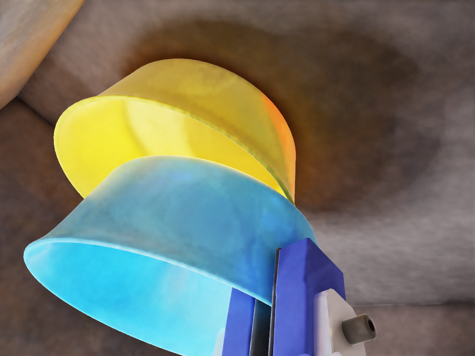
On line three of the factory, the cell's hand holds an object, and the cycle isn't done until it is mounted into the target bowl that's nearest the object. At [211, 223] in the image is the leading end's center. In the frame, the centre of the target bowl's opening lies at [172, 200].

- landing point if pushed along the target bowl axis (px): [214, 215]
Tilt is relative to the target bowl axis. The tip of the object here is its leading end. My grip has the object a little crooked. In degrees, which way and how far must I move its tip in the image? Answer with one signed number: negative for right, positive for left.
-3°
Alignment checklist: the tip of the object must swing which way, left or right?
right
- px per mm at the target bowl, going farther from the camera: 1.1
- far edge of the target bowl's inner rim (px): [155, 246]
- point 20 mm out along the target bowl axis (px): [153, 236]
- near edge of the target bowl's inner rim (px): [202, 120]
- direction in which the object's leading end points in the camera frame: [0.27, -0.76, 0.59]
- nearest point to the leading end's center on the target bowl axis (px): [168, 207]
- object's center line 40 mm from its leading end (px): [178, 309]
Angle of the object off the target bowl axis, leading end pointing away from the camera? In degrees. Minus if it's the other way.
-1
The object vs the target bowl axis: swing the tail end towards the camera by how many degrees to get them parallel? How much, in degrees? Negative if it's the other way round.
1
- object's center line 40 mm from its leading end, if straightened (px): [175, 307]
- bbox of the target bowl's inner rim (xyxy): [58, 99, 293, 265]
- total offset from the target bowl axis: 20.7 mm
